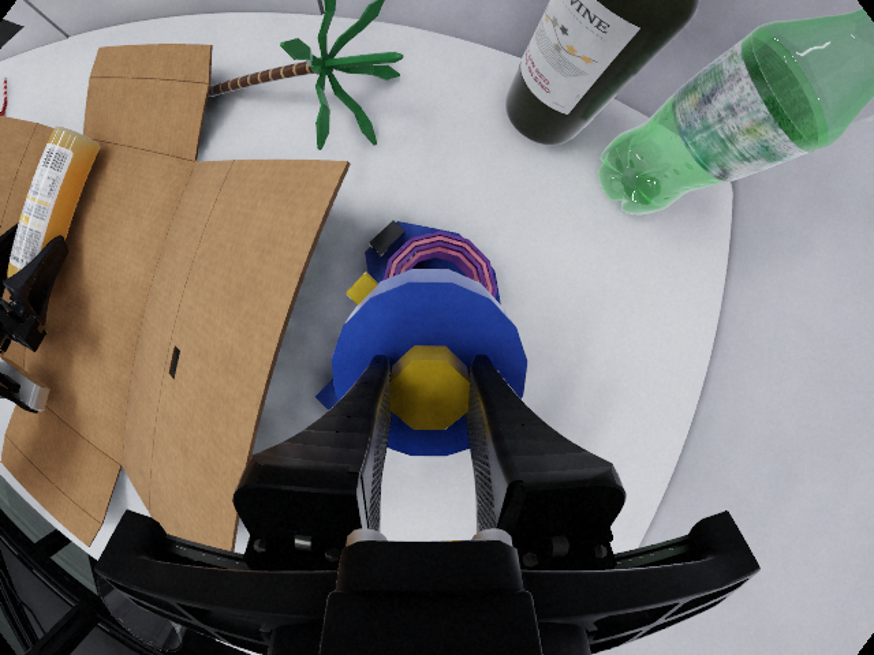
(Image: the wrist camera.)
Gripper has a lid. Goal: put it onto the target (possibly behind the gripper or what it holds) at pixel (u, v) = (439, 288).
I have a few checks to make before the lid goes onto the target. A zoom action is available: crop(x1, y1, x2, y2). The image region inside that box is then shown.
crop(270, 120, 600, 450)
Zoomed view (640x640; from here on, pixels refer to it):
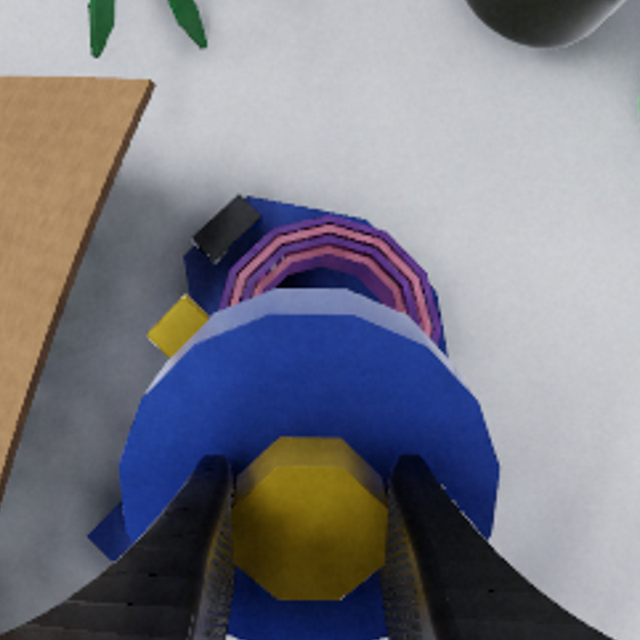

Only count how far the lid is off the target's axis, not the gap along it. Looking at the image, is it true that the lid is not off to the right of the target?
Yes

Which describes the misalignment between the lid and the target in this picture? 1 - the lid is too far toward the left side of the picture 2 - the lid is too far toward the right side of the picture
1

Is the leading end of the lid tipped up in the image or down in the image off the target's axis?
Up

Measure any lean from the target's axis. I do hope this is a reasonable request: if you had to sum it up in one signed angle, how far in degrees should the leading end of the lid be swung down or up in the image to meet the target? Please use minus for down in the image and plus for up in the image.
-17°

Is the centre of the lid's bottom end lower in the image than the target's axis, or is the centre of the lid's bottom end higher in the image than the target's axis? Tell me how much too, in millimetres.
Lower, 29.3 mm

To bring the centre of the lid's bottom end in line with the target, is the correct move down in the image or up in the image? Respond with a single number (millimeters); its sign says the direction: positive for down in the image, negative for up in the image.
-29.3
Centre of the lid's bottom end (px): [309, 448]
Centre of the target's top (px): [329, 326]
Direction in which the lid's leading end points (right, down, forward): [-0.02, -0.32, 0.95]
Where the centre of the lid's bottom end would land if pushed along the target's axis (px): [300, 433]
